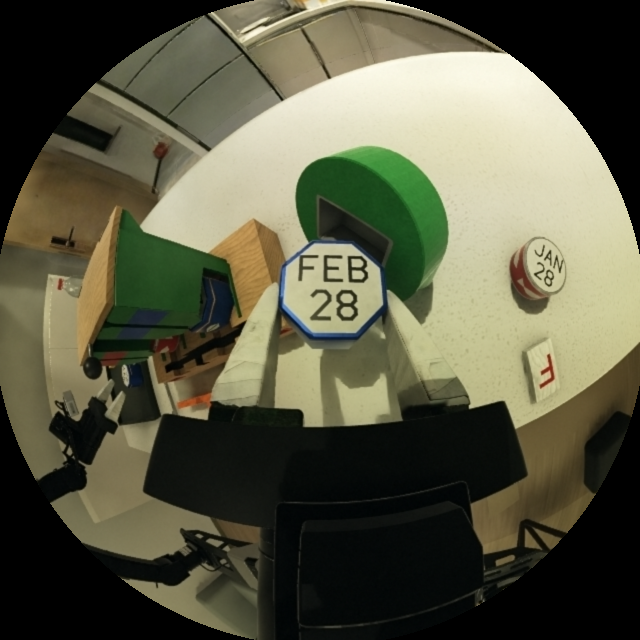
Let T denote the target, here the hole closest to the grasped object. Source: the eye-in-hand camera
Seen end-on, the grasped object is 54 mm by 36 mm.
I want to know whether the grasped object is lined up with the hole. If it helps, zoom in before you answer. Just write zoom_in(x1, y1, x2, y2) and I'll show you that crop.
zoom_in(220, 110, 480, 370)
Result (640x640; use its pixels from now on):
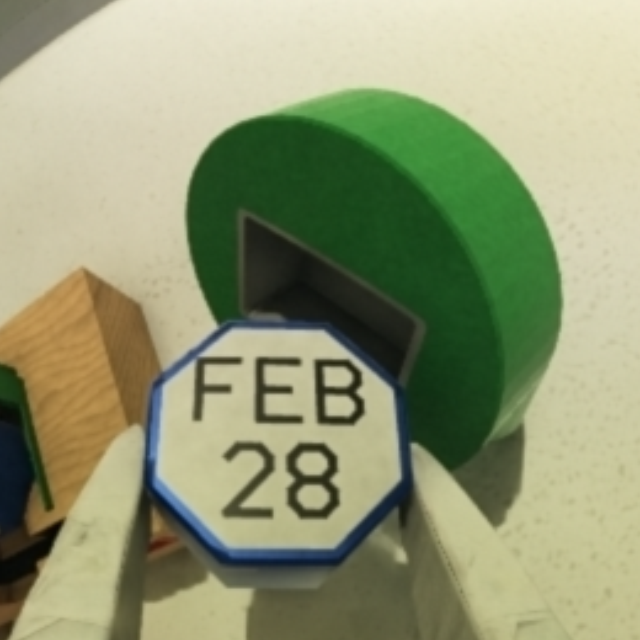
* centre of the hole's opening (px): (316, 315)
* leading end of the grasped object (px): (352, 389)
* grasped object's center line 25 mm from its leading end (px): (281, 455)
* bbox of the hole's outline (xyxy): [244, 214, 417, 418]
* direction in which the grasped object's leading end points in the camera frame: [0.71, -0.68, 0.18]
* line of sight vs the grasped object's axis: 63°
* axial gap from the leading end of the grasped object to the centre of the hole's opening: 10.3 mm
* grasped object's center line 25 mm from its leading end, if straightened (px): (281, 448)
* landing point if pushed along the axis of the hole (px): (378, 369)

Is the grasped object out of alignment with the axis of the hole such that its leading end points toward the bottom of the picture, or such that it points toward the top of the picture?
up

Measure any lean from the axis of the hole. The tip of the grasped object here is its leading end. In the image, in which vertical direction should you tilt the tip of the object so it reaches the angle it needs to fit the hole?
Down

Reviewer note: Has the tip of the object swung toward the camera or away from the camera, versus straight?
The tip has swung 6° toward the camera.

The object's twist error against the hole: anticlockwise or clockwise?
The twist error is clockwise.

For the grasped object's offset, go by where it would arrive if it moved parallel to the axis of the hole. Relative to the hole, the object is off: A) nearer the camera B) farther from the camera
A

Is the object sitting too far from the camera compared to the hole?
No

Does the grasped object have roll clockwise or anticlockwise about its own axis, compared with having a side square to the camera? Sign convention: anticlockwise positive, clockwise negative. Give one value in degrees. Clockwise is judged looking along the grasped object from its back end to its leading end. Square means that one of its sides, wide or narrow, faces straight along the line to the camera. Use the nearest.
+13

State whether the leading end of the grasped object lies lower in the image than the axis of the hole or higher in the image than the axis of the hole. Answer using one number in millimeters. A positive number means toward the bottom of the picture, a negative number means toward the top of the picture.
+20.5

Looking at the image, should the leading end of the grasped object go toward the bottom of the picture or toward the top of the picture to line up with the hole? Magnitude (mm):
up, 20.5 mm
